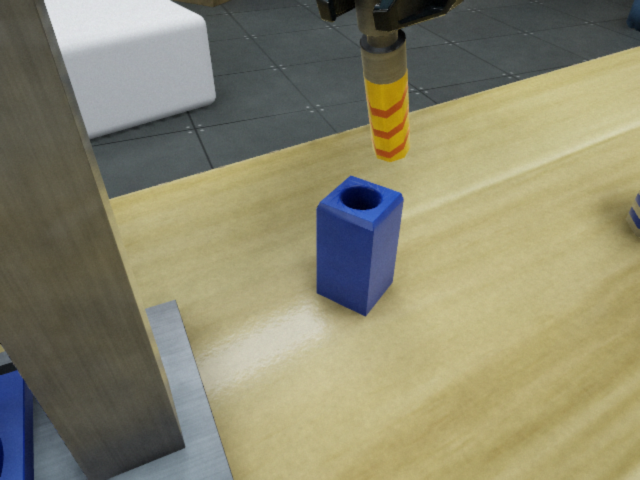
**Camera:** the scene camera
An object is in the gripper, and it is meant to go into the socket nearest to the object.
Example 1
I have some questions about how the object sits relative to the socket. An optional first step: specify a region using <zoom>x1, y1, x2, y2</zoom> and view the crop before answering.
<zoom>270, 0, 550, 280</zoom>
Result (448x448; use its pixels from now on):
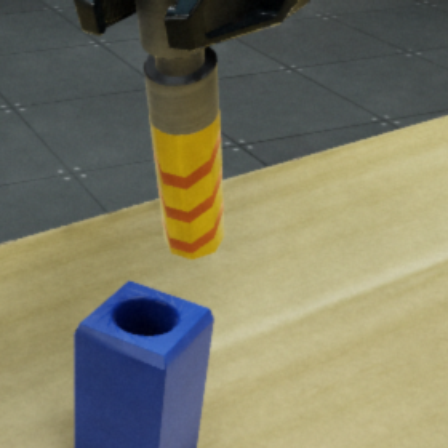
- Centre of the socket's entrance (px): [145, 315]
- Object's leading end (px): [194, 238]
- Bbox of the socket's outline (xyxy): [113, 297, 178, 334]
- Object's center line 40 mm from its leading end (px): [180, 68]
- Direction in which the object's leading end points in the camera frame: [0.17, 0.55, 0.82]
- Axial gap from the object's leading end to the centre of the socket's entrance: 0.0227 m
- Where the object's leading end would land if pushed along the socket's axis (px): [184, 328]
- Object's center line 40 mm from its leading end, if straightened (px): [216, 34]

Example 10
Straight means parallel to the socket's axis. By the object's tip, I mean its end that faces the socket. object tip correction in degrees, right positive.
-8

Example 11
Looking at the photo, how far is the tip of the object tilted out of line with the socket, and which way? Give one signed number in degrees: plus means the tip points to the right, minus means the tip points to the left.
8°

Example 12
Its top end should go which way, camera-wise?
Away from the camera.

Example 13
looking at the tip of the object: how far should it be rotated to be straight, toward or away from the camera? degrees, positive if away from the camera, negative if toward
-18°

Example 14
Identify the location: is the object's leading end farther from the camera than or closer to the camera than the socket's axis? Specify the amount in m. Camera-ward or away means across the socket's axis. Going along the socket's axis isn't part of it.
Closer, 0.0038 m
